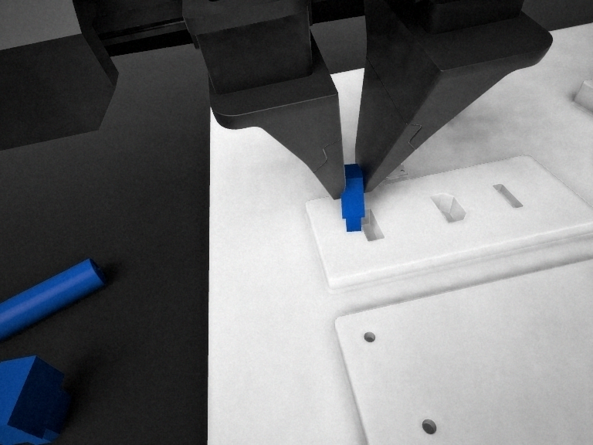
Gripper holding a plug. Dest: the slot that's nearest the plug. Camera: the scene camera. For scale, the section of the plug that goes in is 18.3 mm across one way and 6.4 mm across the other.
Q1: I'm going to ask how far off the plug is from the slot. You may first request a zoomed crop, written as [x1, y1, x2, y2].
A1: [300, 160, 400, 260]
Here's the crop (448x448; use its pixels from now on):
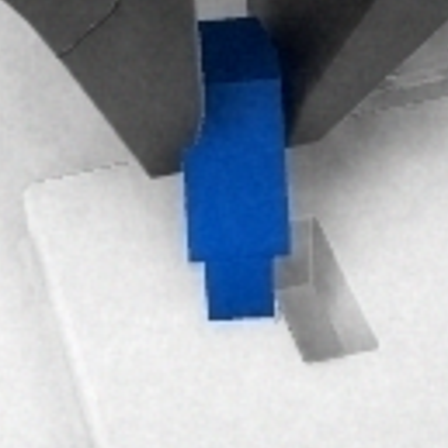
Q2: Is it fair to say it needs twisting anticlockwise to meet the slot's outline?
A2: Yes
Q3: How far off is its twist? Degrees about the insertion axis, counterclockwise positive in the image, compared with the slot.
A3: -13
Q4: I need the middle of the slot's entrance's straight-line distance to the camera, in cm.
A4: 15.8 cm
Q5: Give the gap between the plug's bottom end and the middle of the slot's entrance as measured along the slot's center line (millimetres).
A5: 0.5
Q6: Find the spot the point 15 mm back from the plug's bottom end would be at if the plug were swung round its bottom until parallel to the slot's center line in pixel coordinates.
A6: (233, 143)
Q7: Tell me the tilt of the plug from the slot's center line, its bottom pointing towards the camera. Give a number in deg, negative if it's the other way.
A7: 0
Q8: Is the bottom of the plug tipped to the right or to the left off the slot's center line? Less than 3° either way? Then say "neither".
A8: neither
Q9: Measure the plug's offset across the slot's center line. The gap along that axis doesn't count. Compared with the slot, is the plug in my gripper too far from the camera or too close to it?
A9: It's too far from the camera.
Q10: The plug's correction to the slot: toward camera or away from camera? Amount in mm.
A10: Toward camera, 3.8 mm.
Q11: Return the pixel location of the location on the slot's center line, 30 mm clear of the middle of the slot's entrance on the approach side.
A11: (318, 43)
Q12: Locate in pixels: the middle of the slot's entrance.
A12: (310, 285)
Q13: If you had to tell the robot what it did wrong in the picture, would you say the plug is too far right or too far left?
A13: I'd say it's too far left.
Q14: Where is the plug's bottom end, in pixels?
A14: (234, 254)
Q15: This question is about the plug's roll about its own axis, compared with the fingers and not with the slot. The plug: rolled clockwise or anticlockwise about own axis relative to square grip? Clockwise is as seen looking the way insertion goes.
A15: clockwise
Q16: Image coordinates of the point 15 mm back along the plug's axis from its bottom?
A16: (230, 143)
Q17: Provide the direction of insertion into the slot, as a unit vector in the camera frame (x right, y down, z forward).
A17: [0.12, 0.70, 0.70]
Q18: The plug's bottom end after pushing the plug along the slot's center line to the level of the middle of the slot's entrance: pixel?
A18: (234, 258)
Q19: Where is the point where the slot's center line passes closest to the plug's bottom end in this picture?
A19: (310, 282)
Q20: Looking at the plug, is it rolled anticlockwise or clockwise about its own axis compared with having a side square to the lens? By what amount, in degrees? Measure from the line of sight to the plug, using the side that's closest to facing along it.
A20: 2° anticlockwise
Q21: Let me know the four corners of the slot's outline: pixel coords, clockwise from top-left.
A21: (244, 229), (315, 214), (381, 346), (304, 363)
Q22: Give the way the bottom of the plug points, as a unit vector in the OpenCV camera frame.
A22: [0.14, 0.70, 0.70]
